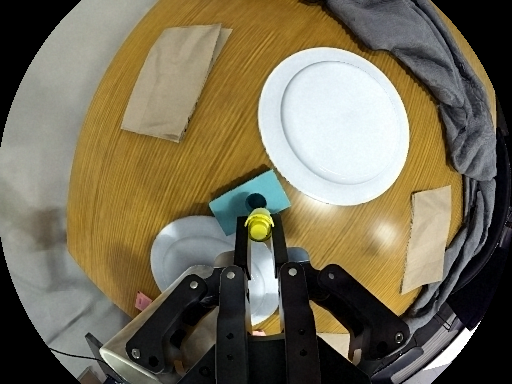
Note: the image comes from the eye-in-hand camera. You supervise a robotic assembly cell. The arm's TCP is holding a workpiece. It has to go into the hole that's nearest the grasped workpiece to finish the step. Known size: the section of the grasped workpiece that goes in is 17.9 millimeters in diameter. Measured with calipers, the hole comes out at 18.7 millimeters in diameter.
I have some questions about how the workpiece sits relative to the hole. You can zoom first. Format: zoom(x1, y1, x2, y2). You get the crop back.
zoom(210, 170, 310, 270)
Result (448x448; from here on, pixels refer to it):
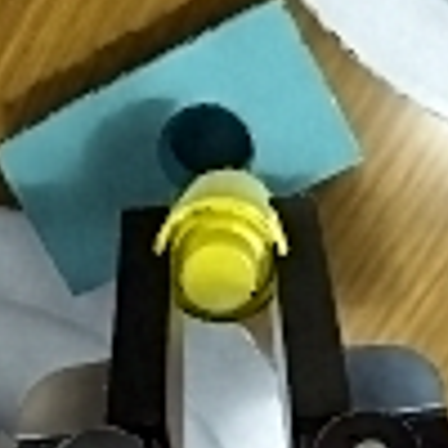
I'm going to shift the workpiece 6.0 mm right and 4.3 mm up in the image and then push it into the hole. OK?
No. That move goes the wrong way. Move the workpiece 6.0 mm left and 4.3 mm up in the image. Then slide it straight in.
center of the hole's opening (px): (205, 151)
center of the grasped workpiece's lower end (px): (227, 215)
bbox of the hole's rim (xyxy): [157, 103, 254, 197]
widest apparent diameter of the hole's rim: 97 px
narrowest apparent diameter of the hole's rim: 93 px
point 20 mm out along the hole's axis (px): (195, 175)
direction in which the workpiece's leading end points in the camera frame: [0.07, -0.16, 0.98]
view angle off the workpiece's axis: 17.8 deg
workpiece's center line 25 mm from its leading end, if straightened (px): (216, 269)
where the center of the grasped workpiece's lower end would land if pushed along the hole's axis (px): (236, 173)
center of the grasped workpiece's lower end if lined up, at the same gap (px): (190, 188)
